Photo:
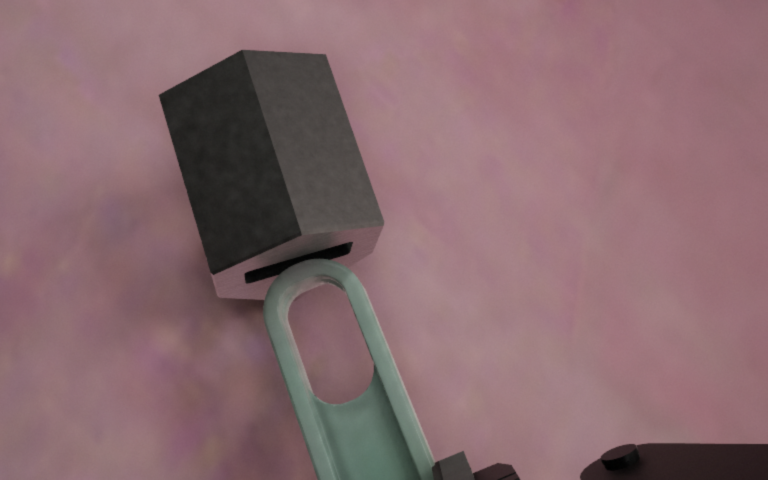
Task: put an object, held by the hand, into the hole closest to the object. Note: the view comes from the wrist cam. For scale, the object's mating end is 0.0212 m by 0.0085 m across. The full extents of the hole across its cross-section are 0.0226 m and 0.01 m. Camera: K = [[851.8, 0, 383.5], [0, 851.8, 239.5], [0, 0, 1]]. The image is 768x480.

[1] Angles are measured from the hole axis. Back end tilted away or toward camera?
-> toward
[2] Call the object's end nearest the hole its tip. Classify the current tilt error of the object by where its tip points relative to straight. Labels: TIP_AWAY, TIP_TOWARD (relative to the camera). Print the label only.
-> TIP_AWAY
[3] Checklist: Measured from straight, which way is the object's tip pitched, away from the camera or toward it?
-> The tip is pitched 3° away from the camera.
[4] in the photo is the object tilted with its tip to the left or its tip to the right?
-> left
